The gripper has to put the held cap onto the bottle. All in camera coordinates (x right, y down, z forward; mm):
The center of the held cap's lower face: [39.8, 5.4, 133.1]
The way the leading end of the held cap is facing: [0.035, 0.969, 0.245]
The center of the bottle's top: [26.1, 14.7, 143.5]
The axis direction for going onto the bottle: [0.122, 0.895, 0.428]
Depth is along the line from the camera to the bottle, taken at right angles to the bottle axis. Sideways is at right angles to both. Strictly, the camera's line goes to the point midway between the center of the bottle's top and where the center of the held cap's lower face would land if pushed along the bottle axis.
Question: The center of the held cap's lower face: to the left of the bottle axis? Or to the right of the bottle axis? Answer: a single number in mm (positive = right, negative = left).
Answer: 15.9
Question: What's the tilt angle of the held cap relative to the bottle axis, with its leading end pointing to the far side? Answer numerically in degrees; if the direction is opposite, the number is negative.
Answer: -12
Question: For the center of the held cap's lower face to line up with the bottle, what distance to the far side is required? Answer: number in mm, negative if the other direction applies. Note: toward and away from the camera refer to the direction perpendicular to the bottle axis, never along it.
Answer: 2.3
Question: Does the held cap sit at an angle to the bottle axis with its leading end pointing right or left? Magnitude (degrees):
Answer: 3° left
